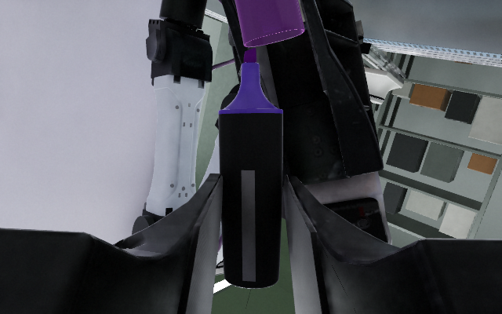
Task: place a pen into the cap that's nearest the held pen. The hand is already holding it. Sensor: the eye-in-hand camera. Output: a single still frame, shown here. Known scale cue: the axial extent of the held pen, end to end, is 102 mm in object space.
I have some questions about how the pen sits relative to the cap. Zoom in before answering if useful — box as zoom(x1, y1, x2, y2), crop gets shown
zoom(180, 0, 370, 190)
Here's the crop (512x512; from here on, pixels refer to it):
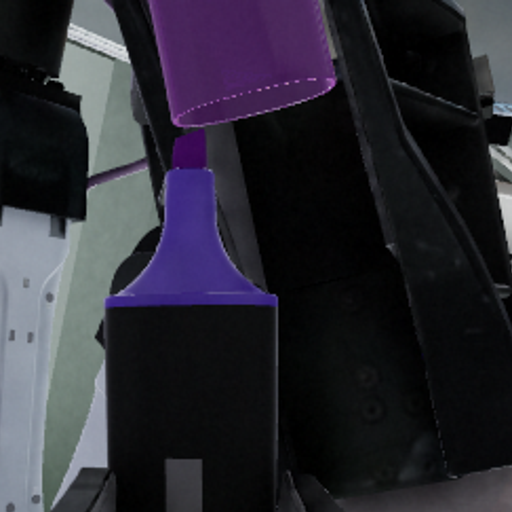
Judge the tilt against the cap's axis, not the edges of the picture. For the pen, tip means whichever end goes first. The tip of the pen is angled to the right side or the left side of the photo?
It is angled to the right side.
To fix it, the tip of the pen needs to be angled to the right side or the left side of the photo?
It needs to be angled to the left side.
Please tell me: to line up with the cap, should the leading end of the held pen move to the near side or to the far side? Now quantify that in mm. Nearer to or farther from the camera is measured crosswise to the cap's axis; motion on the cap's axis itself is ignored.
Far side, 6.2 mm
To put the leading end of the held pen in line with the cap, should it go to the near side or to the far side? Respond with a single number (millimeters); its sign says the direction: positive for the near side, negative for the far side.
-6.2
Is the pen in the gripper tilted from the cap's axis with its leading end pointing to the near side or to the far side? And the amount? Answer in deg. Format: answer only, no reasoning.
Far side, 1.8°
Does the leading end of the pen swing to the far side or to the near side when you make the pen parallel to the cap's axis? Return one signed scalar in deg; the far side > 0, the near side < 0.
-1.8
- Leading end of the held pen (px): [190, 129]
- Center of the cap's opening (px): [253, 103]
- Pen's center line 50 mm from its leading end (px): [192, 448]
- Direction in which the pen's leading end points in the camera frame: [-0.01, -1.00, -0.07]
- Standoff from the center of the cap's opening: 3.0 mm
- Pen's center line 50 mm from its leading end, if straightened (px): [257, 441]
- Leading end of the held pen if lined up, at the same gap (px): [257, 122]
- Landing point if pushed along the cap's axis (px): [186, 110]
